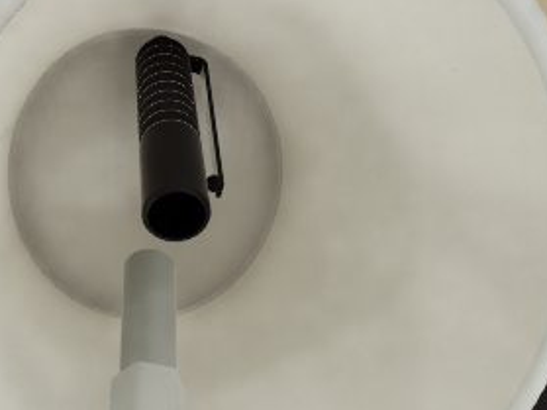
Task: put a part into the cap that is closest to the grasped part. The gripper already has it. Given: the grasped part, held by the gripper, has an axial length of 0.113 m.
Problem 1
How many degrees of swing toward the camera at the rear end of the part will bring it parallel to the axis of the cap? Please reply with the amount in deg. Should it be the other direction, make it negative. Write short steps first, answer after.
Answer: If it were straight, the part would be seen about 44° from end-on
It's seen about 40° from end-on
Its rear end leans 44 - 40 = 4° toward the camera, so its leading end points away from the camera
Answer: -4
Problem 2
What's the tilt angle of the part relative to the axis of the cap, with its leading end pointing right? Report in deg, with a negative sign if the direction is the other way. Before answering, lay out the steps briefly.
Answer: Leading end at (149, 269)
20 mm back along its center line: (148, 354)
If it were straight, that would be at (155, 360)
The difference has a component of 6.4 px left
At about 6.32 px/mm, that's 6.4 / 6.32 = 1.0 mm
Its rear end leans asin(1.0 / 20) = 3° that way, so its leading end points right
Answer: +3
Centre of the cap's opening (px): (176, 216)
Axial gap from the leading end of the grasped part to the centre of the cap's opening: 11.4 mm
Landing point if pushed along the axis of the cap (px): (146, 223)
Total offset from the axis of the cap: 5.6 mm
